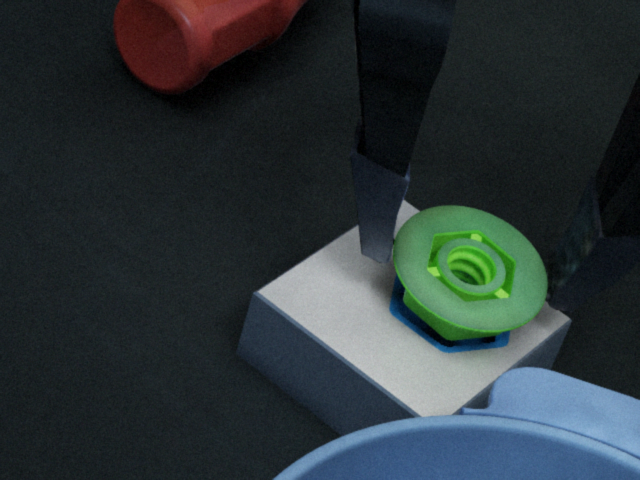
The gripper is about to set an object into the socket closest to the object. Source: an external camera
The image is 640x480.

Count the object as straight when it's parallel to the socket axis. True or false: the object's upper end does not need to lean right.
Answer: true
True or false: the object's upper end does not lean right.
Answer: false
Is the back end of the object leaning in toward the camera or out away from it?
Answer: toward
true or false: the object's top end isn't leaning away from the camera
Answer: true
